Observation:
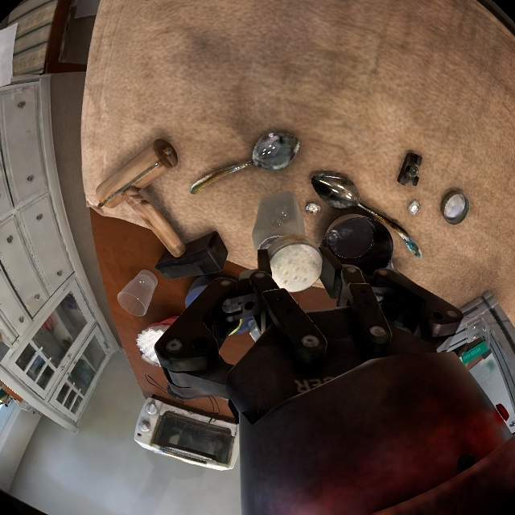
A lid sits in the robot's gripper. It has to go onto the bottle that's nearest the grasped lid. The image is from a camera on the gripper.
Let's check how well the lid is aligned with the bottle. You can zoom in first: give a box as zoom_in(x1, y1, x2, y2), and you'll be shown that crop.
zoom_in(220, 200, 350, 330)
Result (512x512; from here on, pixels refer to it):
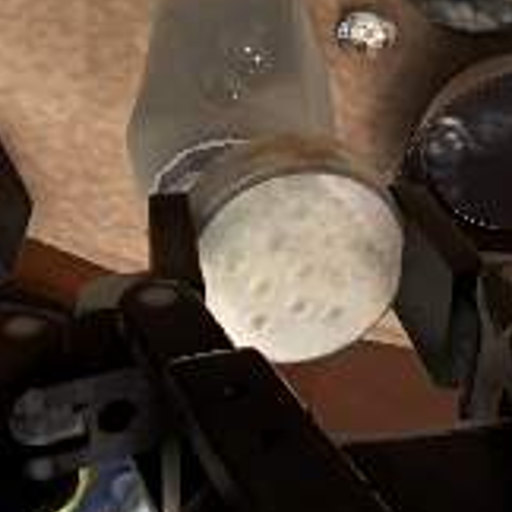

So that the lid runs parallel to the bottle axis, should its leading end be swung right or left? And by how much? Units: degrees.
10° right

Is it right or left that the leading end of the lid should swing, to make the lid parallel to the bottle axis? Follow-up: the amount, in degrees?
10° right
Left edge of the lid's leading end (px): (173, 232)
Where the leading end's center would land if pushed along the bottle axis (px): (283, 185)

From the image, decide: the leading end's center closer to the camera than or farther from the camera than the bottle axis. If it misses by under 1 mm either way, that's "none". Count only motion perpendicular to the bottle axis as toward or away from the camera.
Closer

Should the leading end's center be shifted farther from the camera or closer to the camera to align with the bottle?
Farther
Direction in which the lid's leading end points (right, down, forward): [-0.06, -0.50, 0.86]
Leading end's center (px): (283, 227)

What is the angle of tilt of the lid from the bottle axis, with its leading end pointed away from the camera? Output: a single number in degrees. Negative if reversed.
+4

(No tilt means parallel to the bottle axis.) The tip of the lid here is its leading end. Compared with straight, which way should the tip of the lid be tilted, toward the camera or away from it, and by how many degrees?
Toward the camera, 4°
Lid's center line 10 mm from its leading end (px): (293, 255)
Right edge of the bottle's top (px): (315, 242)
